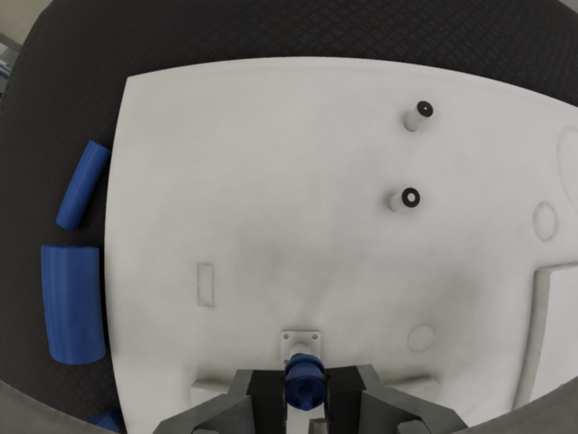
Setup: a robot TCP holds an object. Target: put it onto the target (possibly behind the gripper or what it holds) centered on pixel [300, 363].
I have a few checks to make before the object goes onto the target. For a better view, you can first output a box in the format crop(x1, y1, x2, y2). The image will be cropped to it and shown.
crop(240, 334, 340, 434)
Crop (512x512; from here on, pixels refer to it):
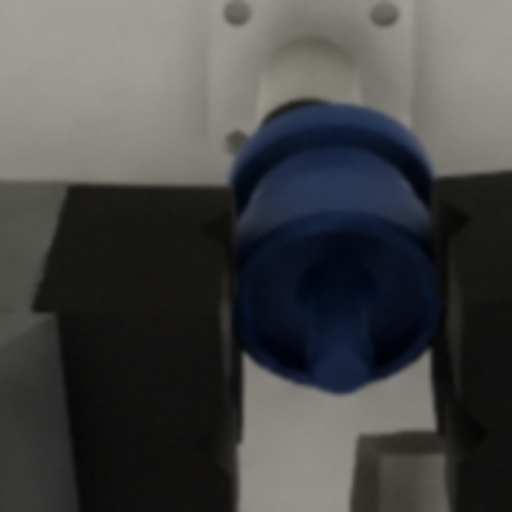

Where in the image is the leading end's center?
[331, 192]

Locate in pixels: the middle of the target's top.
[308, 150]

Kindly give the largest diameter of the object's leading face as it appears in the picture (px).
213 px

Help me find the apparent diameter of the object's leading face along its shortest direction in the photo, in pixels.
177 px

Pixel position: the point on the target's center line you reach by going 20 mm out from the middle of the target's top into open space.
[306, 275]

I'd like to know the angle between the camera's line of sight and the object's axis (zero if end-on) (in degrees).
29 degrees

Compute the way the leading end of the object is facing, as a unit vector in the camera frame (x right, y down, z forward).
[0.03, 0.05, 1.00]

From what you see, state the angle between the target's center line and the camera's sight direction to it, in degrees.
24 degrees

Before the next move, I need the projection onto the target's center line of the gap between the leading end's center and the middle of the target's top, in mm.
10.3 mm

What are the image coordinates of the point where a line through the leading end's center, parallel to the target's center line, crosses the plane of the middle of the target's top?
[330, 134]

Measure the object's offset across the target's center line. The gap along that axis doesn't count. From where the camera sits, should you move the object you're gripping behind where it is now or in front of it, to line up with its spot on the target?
Behind

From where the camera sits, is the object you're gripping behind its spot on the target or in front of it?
In front

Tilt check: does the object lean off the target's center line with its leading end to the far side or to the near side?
Near side

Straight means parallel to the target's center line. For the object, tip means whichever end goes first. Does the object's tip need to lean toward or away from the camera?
It needs to lean away from the camera.

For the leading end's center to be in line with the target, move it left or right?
Left
